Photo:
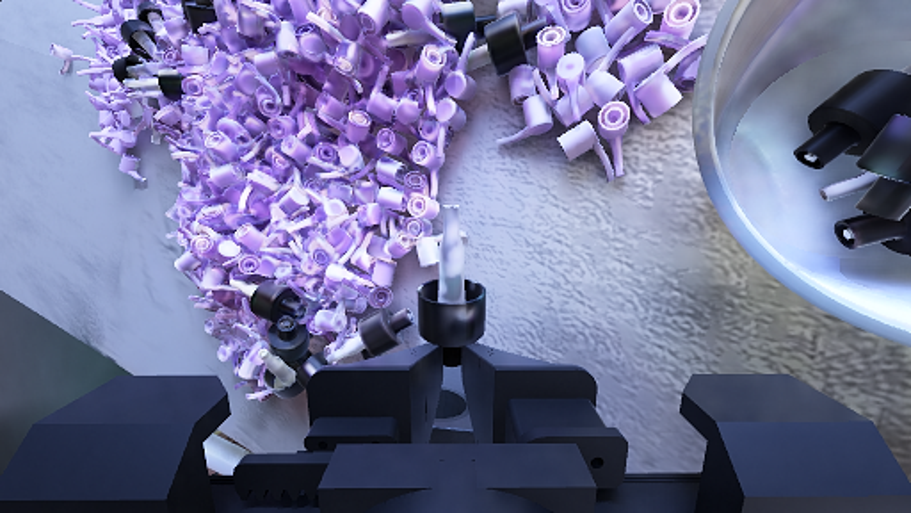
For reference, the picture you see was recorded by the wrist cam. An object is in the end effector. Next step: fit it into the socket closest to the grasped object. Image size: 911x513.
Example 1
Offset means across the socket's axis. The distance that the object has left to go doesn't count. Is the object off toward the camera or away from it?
toward

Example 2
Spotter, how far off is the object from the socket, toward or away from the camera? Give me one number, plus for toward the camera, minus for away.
+16.2 mm

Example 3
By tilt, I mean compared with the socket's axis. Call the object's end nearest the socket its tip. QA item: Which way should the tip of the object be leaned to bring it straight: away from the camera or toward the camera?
The tip should be leaned 14° toward the camera.

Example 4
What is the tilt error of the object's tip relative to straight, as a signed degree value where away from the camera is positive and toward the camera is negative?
+14°

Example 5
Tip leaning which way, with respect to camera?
Away from the camera.

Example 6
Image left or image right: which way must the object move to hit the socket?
Image left

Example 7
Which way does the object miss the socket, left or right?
right

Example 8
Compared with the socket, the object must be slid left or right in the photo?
Left

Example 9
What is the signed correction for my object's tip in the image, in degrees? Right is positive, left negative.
-6°

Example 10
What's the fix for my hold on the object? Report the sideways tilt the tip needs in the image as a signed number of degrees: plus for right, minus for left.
-6°
